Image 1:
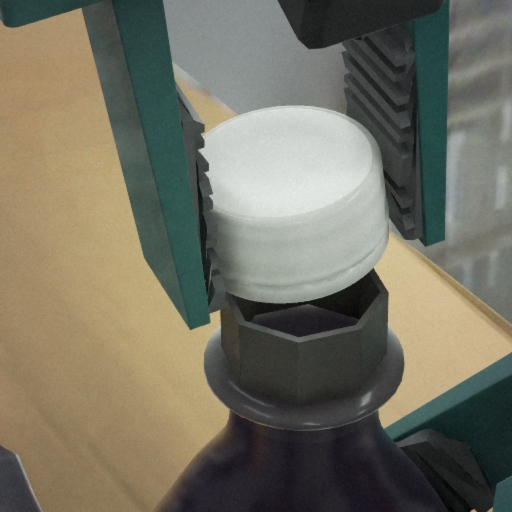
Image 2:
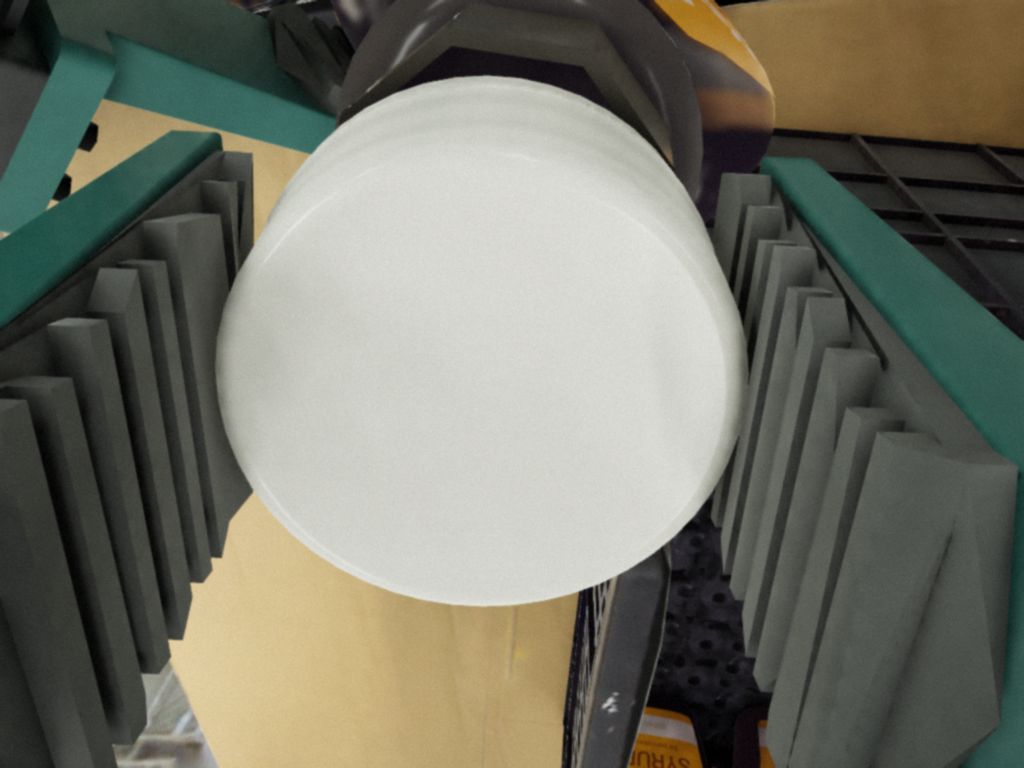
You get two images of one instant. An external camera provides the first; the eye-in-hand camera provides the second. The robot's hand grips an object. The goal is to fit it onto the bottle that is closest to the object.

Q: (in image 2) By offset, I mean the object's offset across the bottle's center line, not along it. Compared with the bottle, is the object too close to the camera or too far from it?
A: Too far
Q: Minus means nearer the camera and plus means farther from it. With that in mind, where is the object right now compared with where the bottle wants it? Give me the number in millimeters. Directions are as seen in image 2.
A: +5.0 mm
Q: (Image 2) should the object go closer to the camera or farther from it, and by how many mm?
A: closer to the camera, 5.0 mm
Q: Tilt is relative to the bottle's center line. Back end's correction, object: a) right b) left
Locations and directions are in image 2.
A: b
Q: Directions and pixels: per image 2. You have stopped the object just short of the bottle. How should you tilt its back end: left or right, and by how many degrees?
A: Left, 6°
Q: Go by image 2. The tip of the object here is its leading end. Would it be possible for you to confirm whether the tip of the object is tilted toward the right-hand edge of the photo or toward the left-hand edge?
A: It is tilted toward the left-hand edge.
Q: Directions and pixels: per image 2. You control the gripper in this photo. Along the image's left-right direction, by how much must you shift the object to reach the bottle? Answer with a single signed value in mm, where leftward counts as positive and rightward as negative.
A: +1.7 mm
